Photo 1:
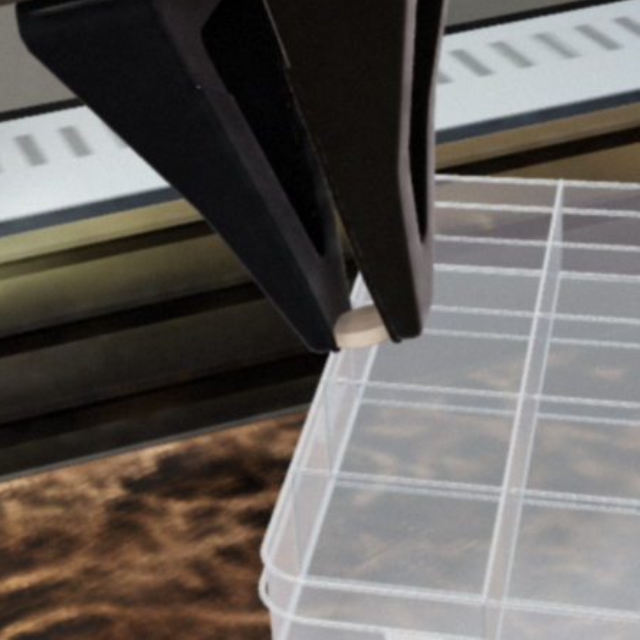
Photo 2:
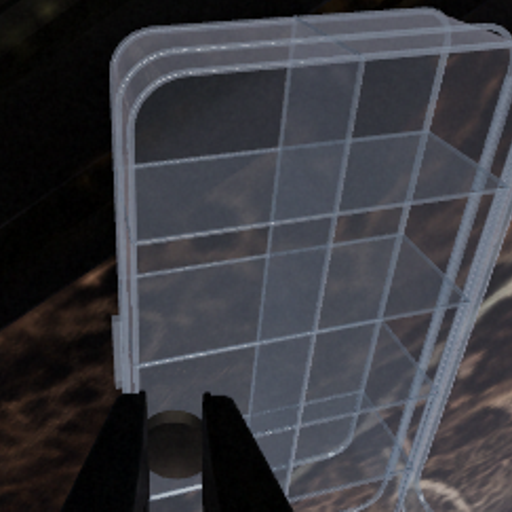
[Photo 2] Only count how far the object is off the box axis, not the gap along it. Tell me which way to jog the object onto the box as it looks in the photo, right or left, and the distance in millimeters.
Right, 9.8 millimeters
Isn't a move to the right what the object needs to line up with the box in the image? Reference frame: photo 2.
Yes
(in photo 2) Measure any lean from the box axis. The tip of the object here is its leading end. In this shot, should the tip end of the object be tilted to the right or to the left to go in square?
It should be tilted to the left.
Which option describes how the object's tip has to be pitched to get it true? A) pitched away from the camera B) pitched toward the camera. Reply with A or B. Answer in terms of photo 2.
B
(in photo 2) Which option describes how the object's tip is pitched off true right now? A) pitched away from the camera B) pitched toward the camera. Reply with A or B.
A
